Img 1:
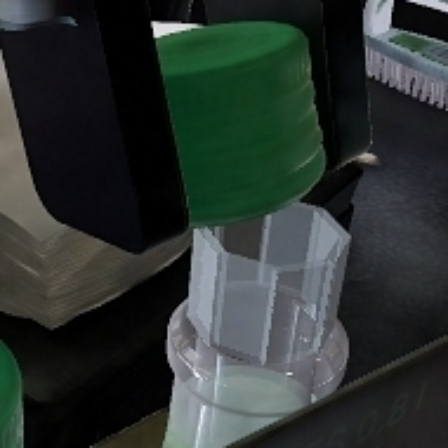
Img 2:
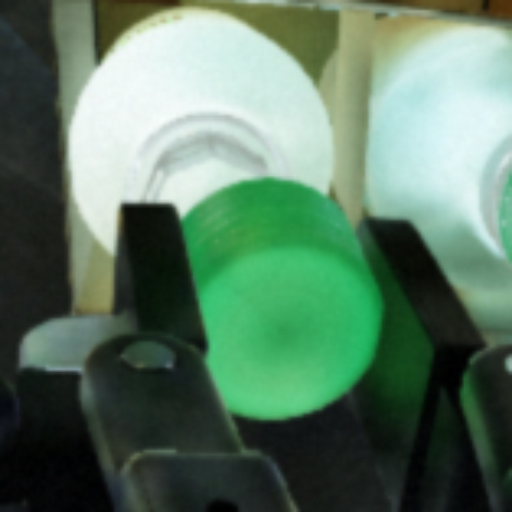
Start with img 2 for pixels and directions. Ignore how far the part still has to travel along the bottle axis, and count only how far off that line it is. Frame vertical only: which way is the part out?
Toward the bottom
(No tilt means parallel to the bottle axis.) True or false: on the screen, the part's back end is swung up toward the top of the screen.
False
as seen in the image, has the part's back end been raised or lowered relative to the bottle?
it's been lowered.
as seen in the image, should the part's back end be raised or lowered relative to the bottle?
it should be raised.
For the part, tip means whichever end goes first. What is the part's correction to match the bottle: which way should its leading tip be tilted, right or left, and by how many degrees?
Right, 6 degrees
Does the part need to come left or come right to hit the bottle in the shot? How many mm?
Left, 5.6 mm
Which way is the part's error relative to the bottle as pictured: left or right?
Right
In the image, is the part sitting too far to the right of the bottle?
Yes
